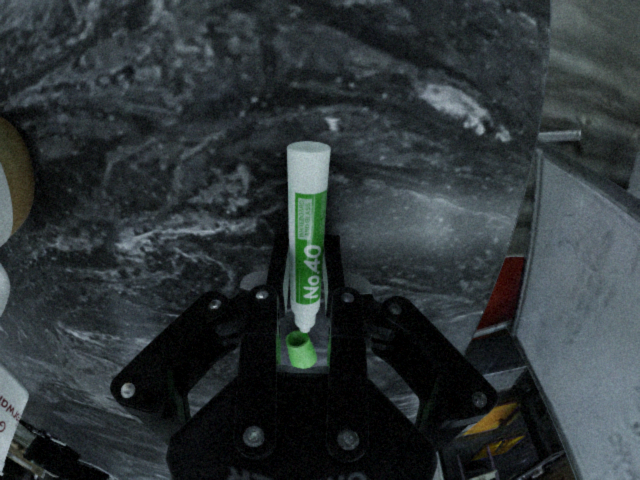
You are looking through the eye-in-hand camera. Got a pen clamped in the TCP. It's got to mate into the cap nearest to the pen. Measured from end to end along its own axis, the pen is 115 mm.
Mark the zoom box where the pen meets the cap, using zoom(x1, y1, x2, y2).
zoom(250, 280, 350, 380)
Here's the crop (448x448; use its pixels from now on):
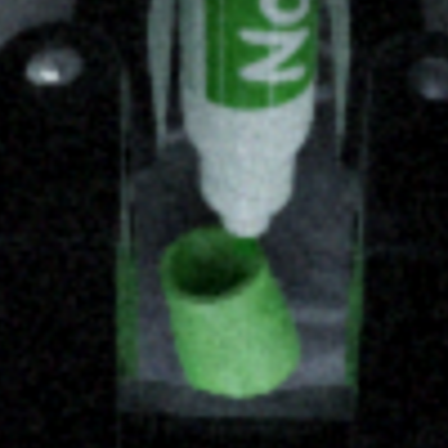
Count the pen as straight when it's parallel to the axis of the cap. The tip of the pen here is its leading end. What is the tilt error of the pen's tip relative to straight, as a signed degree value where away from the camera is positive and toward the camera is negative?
+4°
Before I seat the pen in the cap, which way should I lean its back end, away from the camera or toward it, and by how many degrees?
Away from the camera, by 4 degrees.
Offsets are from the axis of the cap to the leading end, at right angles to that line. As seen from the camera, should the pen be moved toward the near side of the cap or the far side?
far
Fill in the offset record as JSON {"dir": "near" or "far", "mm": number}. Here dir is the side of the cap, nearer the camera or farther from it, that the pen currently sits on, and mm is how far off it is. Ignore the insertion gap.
{"dir": "near", "mm": 7}
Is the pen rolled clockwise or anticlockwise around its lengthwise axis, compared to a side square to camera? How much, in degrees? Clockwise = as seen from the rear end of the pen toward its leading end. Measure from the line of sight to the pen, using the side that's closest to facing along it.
Can't tell exactly from this view: somewhere between 20° clockwise and 9° anticlockwise. I'd look again from closer, or from another side.
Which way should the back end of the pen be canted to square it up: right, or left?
It should be canted left.
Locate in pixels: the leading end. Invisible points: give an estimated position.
(245, 248)
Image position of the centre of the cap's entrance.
(210, 262)
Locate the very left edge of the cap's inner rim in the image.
(168, 275)
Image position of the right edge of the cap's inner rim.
(253, 250)
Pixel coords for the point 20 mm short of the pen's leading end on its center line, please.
(246, 148)
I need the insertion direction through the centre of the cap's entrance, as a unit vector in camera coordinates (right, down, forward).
[0.16, 0.84, 0.52]
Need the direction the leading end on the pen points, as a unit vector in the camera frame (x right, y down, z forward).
[-0.04, 0.85, 0.53]
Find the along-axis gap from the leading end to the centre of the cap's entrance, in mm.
8
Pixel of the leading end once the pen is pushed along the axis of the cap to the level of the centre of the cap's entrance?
(256, 286)
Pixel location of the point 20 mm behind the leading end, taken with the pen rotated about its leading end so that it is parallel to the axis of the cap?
(216, 148)
